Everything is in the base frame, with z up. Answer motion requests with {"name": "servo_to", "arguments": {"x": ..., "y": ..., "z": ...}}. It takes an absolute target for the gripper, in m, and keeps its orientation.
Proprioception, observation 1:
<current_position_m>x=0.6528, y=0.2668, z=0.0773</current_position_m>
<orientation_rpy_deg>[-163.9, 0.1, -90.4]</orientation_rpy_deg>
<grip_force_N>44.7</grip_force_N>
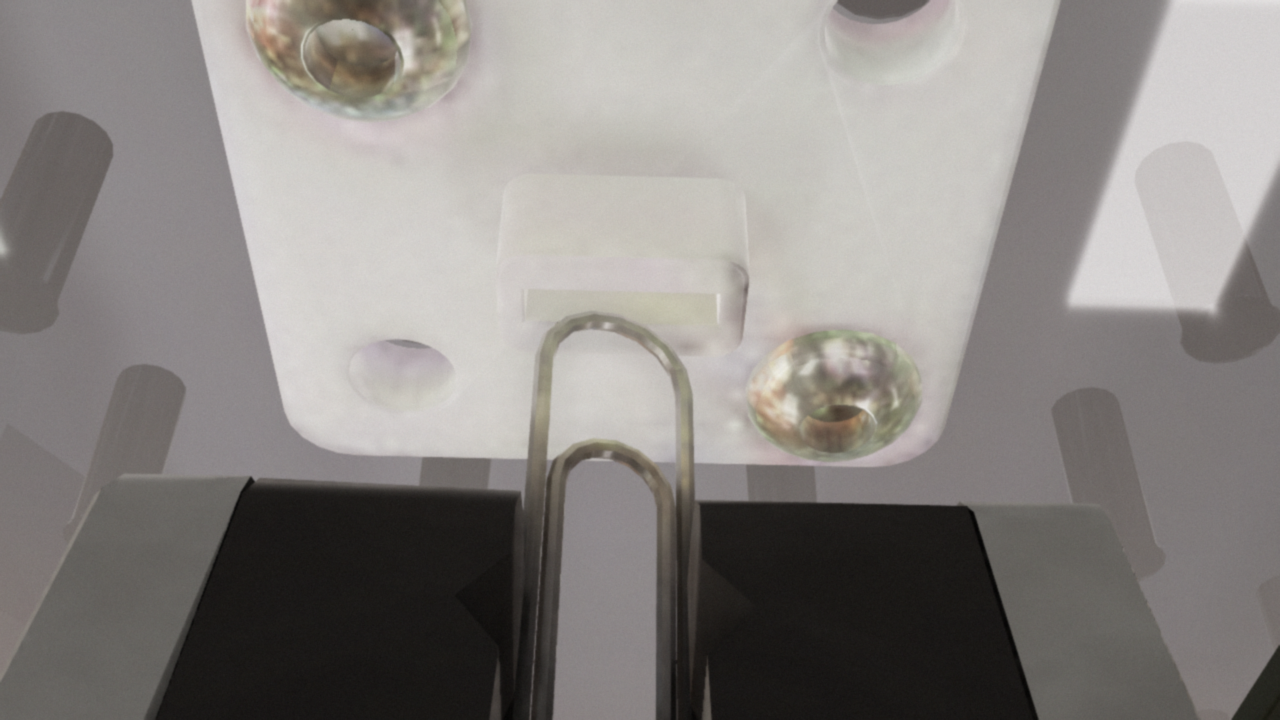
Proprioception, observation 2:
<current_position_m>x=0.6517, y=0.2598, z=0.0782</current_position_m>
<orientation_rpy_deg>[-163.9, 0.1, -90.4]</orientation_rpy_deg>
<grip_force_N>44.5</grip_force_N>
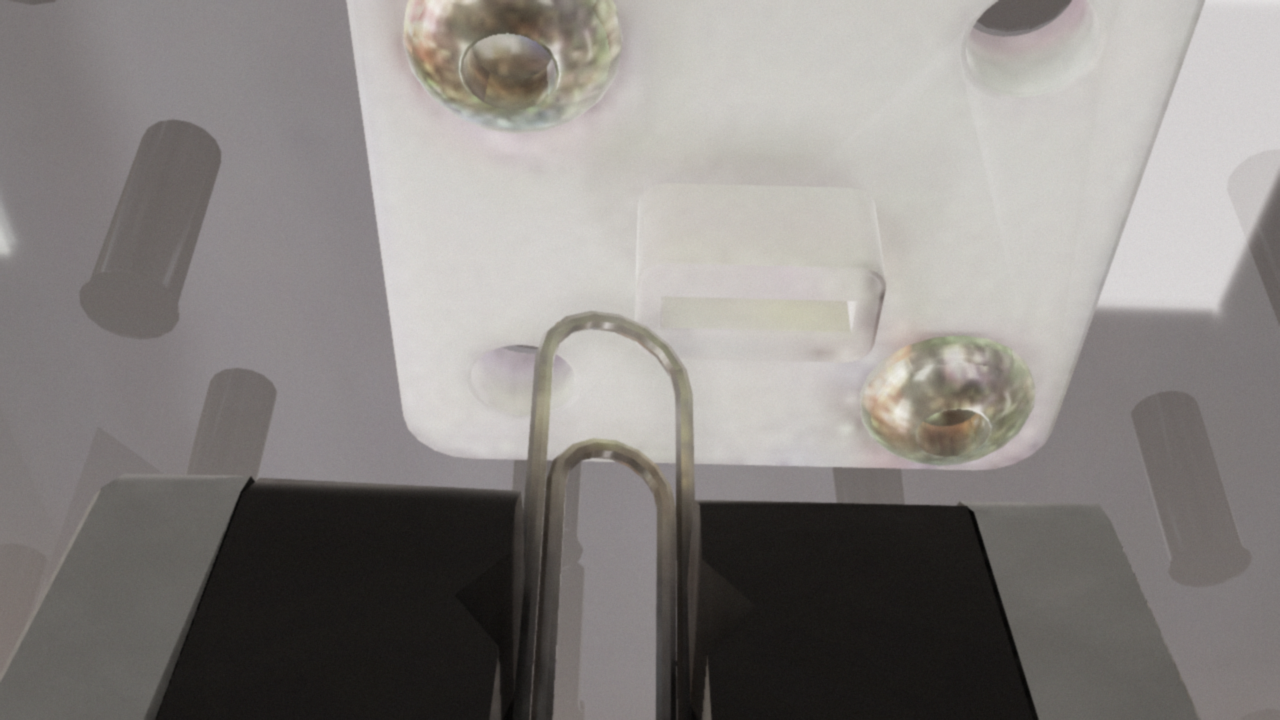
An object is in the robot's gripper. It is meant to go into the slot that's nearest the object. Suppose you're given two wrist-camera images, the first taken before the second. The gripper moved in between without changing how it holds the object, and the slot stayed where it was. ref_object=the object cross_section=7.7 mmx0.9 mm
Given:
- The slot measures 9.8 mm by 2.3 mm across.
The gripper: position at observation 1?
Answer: x=0.6528, y=0.2668, z=0.0773
